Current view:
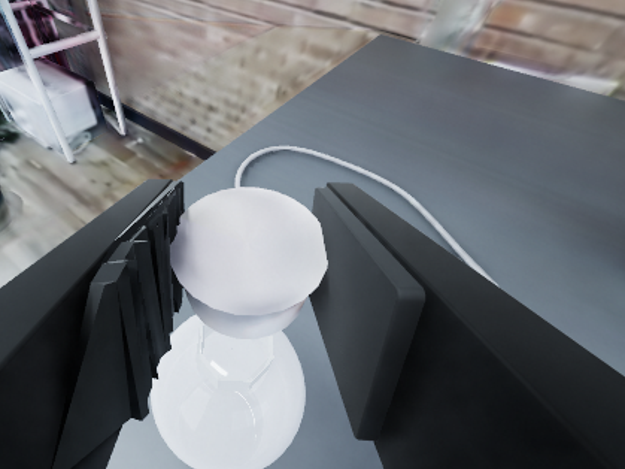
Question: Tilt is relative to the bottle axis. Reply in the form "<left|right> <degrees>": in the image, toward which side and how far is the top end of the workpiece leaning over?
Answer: left 3
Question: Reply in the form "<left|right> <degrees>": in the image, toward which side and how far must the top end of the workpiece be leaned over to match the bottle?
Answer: right 3
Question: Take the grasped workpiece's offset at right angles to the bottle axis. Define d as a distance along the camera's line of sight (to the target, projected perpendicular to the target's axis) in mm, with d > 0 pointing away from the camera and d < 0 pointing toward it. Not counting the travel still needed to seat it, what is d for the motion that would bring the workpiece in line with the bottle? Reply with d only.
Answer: -5.5
